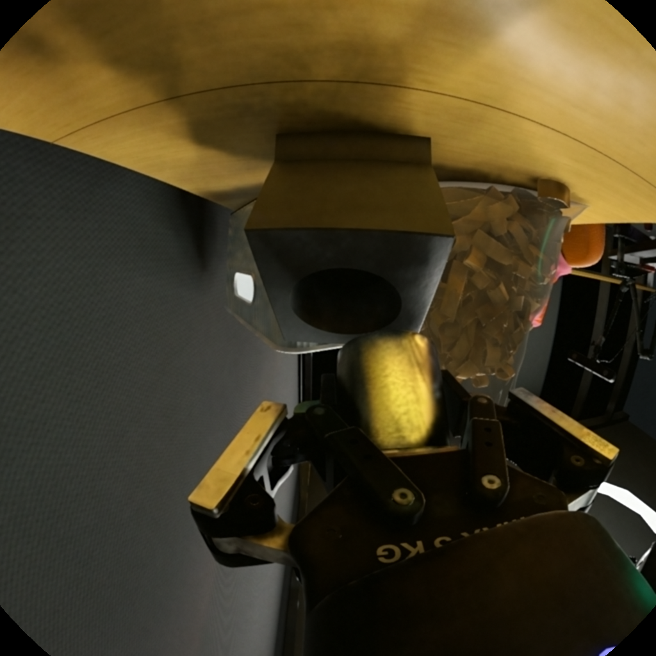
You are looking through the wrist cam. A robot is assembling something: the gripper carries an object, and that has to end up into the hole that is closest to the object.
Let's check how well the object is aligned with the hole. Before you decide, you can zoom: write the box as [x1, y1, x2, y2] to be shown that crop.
[220, 220, 550, 550]
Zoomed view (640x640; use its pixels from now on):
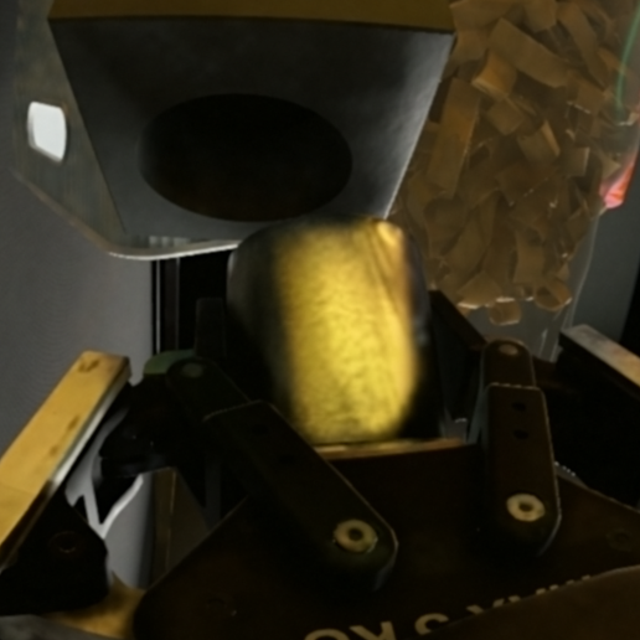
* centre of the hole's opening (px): (243, 168)
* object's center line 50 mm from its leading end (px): (333, 425)
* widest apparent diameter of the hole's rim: 217 px
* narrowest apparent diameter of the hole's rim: 128 px
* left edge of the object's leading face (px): (228, 258)
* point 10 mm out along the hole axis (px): (241, 199)
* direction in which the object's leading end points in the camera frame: [0.01, -0.88, 0.48]
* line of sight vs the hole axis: 55.5°
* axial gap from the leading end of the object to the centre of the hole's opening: 14 mm
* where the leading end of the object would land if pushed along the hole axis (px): (323, 214)
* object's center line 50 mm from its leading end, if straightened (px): (321, 424)
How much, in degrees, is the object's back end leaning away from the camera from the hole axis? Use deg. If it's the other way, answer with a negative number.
2.0
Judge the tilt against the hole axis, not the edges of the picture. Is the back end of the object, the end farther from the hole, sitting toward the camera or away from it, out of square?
Away from it
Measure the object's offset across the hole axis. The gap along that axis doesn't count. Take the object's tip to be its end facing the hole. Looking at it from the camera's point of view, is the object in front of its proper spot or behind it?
behind
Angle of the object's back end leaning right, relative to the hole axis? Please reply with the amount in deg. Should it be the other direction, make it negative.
3.9
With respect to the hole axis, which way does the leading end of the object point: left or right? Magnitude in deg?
left, 3.9°
